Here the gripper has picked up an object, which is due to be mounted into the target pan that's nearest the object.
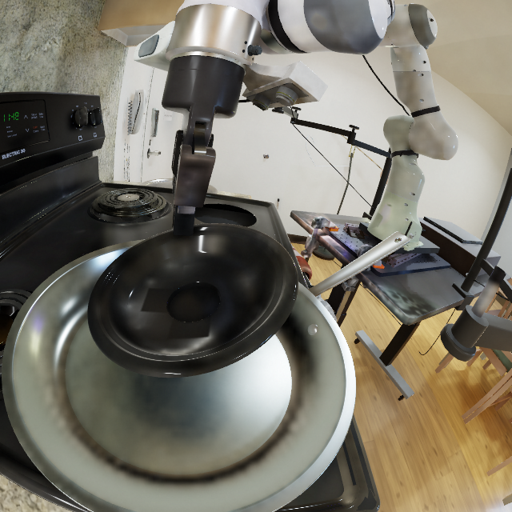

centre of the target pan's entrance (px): (179, 326)
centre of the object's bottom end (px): (194, 304)
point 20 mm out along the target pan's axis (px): (179, 309)
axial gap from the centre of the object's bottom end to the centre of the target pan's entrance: 9 mm
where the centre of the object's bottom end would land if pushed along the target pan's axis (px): (194, 311)
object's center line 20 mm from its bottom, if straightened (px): (195, 286)
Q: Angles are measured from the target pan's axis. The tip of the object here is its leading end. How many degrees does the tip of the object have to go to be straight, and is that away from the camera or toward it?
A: 2°, toward the camera
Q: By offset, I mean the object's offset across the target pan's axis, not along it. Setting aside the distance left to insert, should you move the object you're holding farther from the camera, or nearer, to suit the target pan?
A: Nearer
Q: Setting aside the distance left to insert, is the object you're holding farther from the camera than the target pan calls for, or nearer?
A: Farther
